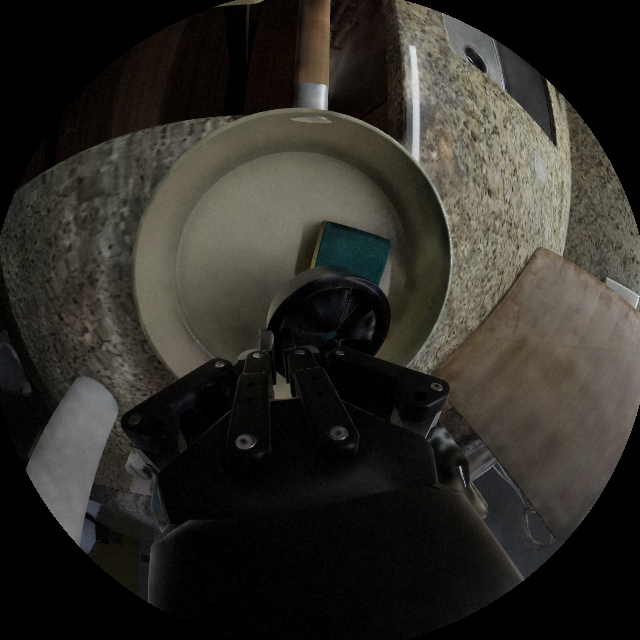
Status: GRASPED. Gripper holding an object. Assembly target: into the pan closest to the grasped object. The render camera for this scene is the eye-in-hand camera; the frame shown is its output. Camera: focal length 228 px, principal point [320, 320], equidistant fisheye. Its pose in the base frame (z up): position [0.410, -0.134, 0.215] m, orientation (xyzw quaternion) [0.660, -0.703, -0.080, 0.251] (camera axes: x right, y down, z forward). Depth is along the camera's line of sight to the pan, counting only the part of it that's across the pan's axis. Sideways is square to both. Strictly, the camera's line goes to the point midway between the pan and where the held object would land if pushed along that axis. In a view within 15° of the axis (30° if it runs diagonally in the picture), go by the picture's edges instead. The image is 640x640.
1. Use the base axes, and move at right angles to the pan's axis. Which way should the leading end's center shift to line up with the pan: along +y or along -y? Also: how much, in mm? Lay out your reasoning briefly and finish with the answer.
Move right ≈ 0.2 mm, along [0.47, -0.88, 0.00]
Move to the far side ≈ -17.7 mm, along [-0.88, -0.47, 0.00]
y: 0.2 × -0.88 + -17.7 × -0.47 = 8.1 mm
Answer: 8.1 mm +y
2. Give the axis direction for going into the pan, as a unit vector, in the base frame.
[0.00, 0.00, -1.00]
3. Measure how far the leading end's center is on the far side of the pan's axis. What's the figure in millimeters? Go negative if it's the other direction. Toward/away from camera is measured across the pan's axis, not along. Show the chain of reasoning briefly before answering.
Leading end at [323, 317], pan at [311, 297]
Gap along the axis ≈ 5.0 mm
Pushed straight in, it lands at [322, 315]
Its miss has a component of 20.0 px to the far side
Scale that way ≈ 1.13 px/mm
Offset = 20.0 / 1.13 = 17.7 mm
Answer: 17.7
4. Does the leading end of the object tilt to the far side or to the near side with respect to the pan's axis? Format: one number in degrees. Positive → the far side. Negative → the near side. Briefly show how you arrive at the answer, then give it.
If it were straight, the object would be seen about 31° from end-on
It's seen about 33° from end-on
Its back end leans 33 - 31 = 2° to the far side, so its leading end points to the near side
Answer: -2
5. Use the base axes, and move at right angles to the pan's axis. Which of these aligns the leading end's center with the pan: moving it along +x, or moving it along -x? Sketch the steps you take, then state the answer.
Move right ≈ 0.2 mm, along [0.47, -0.88, 0.00]
Move to the far side ≈ -17.7 mm, along [-0.88, -0.47, 0.00]
x: 0.2 × 0.47 + -17.7 × -0.88 = 15.7 mm
Answer: +x
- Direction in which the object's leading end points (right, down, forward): [-0.28, -0.47, 0.84]
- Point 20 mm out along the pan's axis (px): [318, 308]
